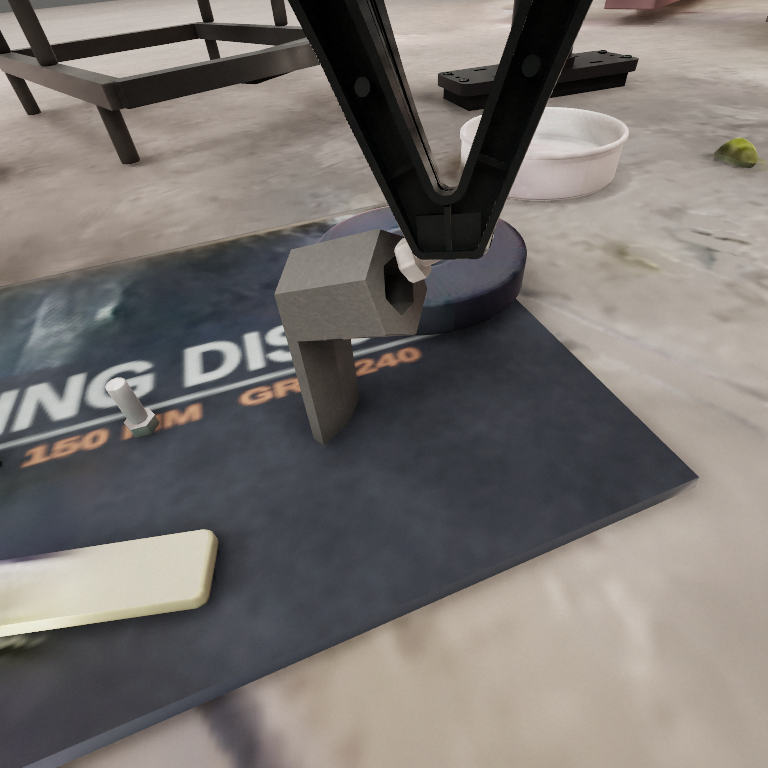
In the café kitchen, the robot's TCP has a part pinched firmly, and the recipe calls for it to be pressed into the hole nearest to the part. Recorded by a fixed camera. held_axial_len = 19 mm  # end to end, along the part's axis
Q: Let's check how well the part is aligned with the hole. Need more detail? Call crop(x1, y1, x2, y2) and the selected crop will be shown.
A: crop(330, 190, 490, 350)
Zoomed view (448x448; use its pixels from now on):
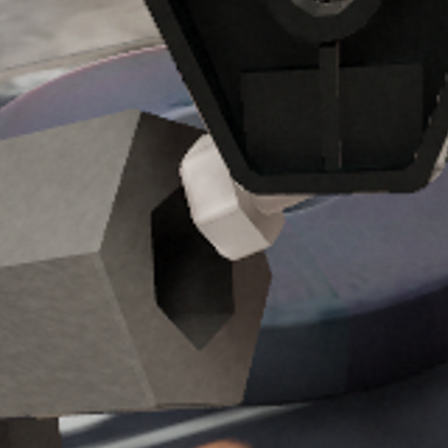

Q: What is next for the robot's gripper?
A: Tilt the part's rear end 12.3° toward the bottom of the picture and 8.3° to the near side, pivoting on its leading end. Shift the part 4.6 mm toward the bottom of the picture and 2.8 mm to the far side. Then slide it straight in.

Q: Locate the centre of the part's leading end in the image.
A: (208,203)

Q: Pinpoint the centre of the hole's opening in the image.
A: (194,265)

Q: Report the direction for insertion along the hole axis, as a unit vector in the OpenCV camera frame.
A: [-0.82, -0.01, 0.57]

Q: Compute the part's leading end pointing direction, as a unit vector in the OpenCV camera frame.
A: [-0.84, 0.24, 0.49]

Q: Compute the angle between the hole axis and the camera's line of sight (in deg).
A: 57.8

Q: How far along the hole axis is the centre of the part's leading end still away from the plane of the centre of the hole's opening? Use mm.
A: 3.9 mm

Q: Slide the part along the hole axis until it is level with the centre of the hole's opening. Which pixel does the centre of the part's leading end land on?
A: (167,210)

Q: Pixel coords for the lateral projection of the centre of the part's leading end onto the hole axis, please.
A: (235,259)
